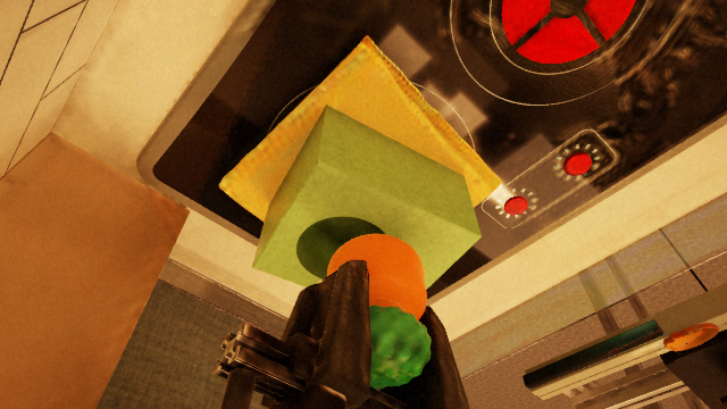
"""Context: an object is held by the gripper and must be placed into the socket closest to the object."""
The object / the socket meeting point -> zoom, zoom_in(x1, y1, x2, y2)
zoom_in(250, 129, 530, 409)
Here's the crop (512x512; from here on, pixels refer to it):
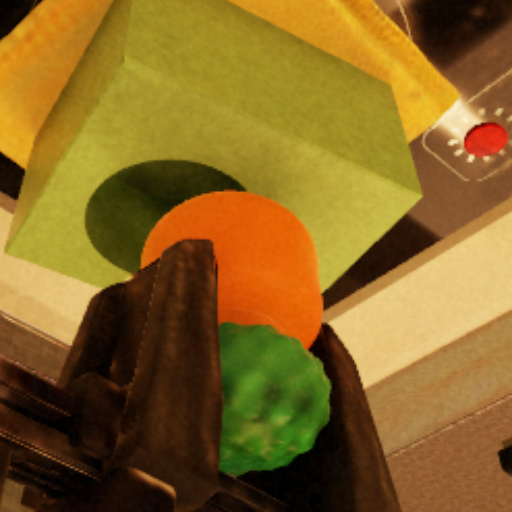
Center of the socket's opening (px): (172, 225)
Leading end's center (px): (228, 245)
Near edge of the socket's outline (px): (171, 159)
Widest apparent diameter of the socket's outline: 175 px
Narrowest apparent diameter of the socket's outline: 122 px
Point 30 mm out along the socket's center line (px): (166, 334)
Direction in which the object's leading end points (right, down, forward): [0.00, -0.63, 0.78]
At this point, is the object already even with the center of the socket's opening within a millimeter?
No
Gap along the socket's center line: 11 mm
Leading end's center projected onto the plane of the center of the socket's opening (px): (228, 208)
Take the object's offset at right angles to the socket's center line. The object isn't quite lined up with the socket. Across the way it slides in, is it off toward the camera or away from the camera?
toward
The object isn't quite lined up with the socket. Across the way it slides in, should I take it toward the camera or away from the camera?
away
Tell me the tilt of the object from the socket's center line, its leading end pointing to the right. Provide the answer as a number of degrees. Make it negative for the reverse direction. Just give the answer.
0
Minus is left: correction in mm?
-13 mm
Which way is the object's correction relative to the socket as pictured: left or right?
Left
